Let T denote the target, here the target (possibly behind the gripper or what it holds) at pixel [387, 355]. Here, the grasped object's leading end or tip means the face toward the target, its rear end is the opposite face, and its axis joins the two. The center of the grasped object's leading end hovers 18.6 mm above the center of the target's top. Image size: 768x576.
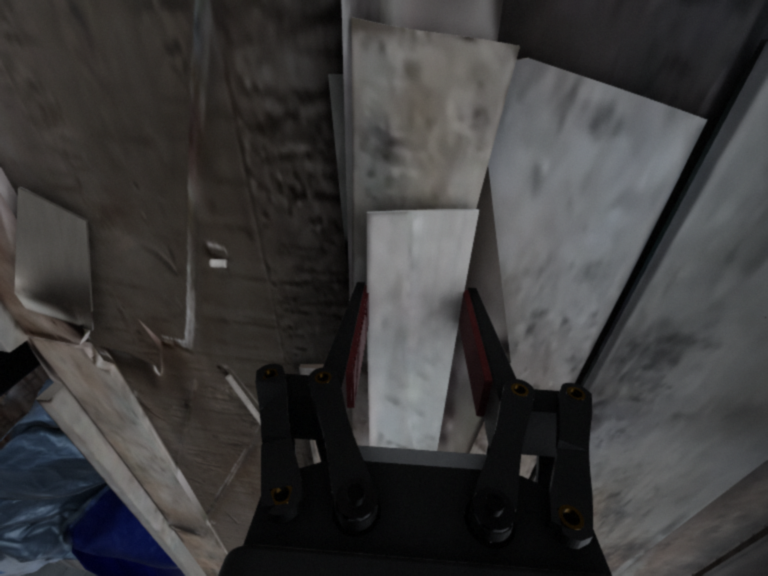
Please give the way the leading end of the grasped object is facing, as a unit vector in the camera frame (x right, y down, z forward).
[-0.05, -0.48, 0.87]
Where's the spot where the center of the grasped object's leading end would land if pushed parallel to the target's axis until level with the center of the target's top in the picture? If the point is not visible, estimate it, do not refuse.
(411,359)
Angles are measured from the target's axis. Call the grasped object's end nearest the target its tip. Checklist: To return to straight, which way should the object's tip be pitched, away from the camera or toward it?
The tip should be pitched 8° toward the camera.
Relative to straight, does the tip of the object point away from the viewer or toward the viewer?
away
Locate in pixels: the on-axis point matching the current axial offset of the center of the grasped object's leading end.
(383,376)
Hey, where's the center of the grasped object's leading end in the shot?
(408,380)
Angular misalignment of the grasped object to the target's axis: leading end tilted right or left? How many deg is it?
11° left
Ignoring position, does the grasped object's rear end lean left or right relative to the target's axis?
Right
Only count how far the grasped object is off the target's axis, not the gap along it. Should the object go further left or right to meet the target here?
left
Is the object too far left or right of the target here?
right
